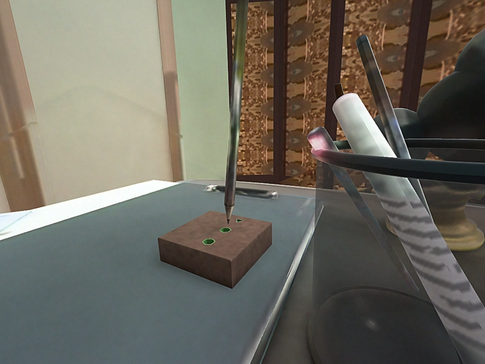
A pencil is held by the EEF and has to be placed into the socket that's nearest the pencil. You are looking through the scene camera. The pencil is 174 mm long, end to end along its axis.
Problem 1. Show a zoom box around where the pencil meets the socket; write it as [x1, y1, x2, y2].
[190, 170, 290, 270]
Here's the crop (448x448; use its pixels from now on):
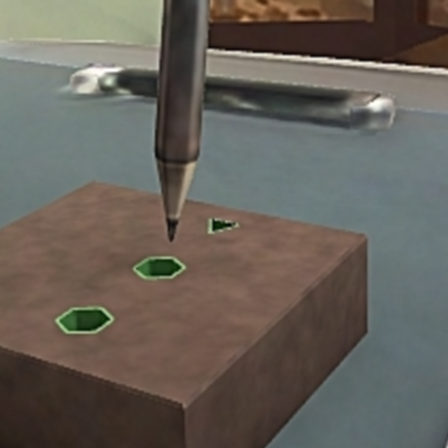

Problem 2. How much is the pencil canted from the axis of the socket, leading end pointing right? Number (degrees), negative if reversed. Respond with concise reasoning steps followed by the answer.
Leading end at x=171, y=240
30 mm back along its center line: x=182, y=59
If it were straight, that would be at x=162, y=62
The difference has a component of 20.4 px right
At about 6.37 px/mm, that's 20.4 / 6.37 = 3.2 mm
Its back end leans asin(3.2 / 30) = 6° that way, so its leading end points left
=> -6

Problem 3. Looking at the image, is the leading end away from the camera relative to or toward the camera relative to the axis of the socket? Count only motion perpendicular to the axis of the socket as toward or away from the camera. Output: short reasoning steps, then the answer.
Leading end at x=171, y=240, socket at x=159, y=267
Gap along the axis ≈ 5.2 mm
Pushed straight in, it lands at x=172, y=270
Its miss has a component of 3.4 px toward the camera
Scale that way ≈ 2.65 px/mm
Offset = 3.4 / 2.65 = 1.3 mm
=> toward

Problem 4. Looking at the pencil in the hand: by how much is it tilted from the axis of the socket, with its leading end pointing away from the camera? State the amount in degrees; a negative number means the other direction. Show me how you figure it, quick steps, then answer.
If it were straight, the pencil would be seen about 66° from end-on
It's seen about 71° from end-on
Its back end leans 71 - 66 = 5° away from the camera, so its leading end points toward the camera
=> -5
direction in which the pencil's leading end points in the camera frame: [-0.07, 0.99, 0.14]
